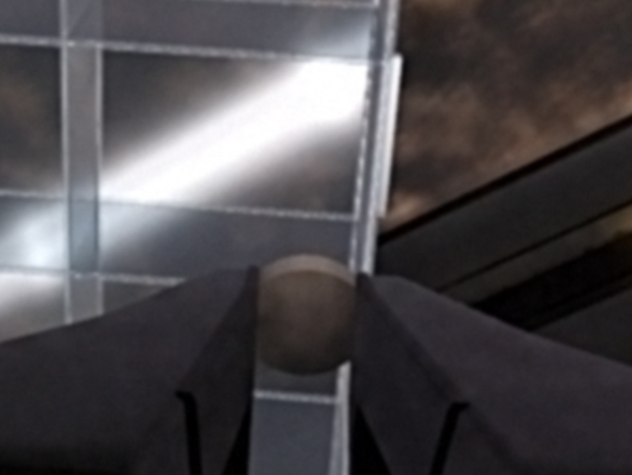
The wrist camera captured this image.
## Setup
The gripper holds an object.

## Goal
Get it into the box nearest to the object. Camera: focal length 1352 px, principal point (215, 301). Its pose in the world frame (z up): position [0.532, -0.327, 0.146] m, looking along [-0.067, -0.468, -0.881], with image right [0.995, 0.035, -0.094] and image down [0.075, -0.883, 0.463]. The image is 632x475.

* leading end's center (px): (305, 301)
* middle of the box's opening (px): (218, 173)
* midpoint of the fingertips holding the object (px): (305, 330)
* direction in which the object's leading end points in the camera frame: [0.04, -0.57, 0.82]

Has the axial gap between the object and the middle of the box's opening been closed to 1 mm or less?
no
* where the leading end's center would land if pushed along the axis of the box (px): (308, 250)

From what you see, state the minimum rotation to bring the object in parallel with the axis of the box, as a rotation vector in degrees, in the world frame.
[-7, -3, 0]

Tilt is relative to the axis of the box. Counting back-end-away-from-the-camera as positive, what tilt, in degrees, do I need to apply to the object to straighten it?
-7 degrees

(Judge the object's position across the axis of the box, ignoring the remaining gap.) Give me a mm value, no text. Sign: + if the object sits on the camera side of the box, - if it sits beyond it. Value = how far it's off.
-6.9

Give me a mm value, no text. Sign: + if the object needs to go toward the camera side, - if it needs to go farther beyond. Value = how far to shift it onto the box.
6.9

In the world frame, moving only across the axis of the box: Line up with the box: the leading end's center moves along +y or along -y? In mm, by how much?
+y, 7.8 mm

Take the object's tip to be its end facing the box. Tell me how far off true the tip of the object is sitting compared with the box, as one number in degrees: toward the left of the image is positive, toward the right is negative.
4°

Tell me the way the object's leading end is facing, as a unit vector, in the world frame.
[-0.06, 0.12, -0.99]
